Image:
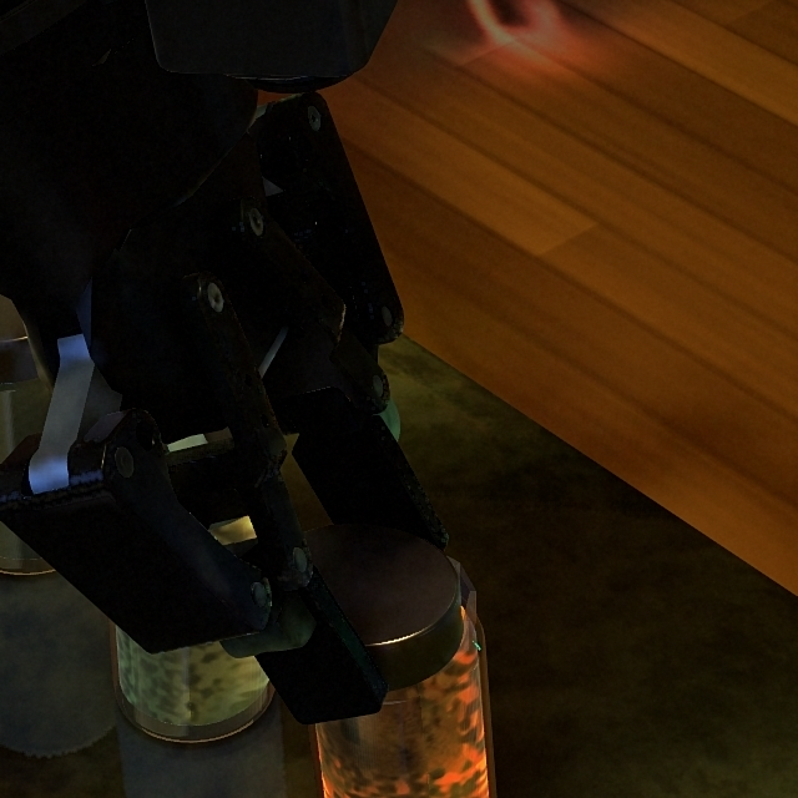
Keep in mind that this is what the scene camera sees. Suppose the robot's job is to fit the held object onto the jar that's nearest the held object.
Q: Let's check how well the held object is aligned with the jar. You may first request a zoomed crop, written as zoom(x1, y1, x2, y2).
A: zoom(120, 338, 580, 798)
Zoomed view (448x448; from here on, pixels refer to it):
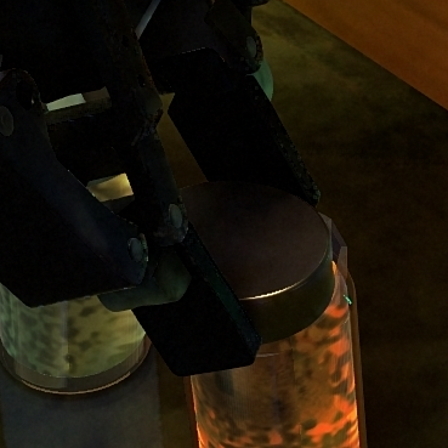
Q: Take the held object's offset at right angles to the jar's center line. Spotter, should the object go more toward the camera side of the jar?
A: No
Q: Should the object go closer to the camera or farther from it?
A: Farther
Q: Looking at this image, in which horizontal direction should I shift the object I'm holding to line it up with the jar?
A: To the right.
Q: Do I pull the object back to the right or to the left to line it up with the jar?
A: right
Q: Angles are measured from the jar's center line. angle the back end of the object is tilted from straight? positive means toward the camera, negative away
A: -3°
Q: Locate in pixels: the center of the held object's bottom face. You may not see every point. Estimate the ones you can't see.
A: [233, 282]
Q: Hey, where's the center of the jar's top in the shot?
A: [261, 251]
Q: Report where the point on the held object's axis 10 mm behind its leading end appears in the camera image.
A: [233, 247]
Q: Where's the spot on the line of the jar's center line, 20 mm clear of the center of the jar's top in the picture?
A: [260, 186]
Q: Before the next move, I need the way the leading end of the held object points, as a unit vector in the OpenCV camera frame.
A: [-0.01, 0.82, 0.57]
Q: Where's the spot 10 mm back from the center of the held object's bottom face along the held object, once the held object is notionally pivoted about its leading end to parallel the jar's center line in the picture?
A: [233, 249]
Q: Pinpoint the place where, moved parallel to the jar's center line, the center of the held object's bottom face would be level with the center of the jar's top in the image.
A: [234, 292]
